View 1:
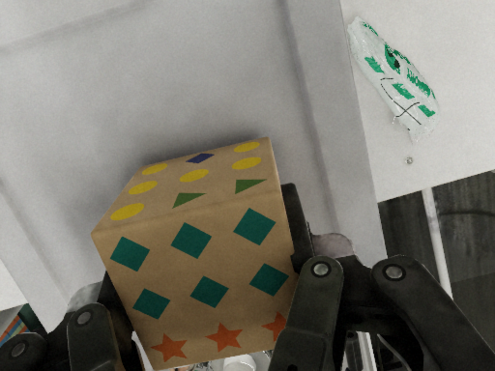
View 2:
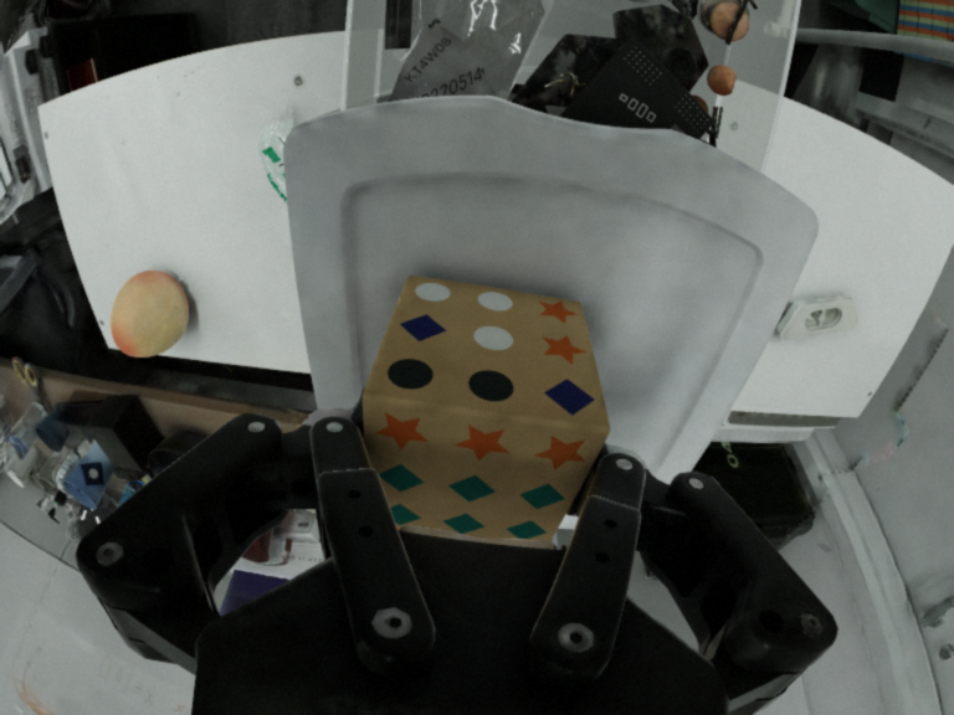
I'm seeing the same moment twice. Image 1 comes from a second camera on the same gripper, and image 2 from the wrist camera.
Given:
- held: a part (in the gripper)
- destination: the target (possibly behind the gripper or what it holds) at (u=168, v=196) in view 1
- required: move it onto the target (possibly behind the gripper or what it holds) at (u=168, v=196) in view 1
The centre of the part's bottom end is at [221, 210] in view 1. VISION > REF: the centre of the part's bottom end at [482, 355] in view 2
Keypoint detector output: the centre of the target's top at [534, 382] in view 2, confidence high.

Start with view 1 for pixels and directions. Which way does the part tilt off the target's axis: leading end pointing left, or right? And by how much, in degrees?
0°
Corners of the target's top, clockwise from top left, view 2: [344, 159], [771, 228], [634, 504], [368, 479]
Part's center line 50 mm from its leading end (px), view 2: [474, 466]
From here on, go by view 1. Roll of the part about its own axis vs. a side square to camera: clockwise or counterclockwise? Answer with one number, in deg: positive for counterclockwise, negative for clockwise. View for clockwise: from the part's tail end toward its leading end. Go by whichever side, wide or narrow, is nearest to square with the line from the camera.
+23
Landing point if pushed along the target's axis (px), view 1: [221, 207]
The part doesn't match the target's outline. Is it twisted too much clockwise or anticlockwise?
clockwise
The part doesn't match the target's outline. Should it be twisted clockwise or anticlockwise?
anticlockwise
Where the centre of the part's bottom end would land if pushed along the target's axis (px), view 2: [483, 350]
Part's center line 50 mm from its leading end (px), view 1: [211, 277]
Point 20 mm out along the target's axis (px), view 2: [536, 419]
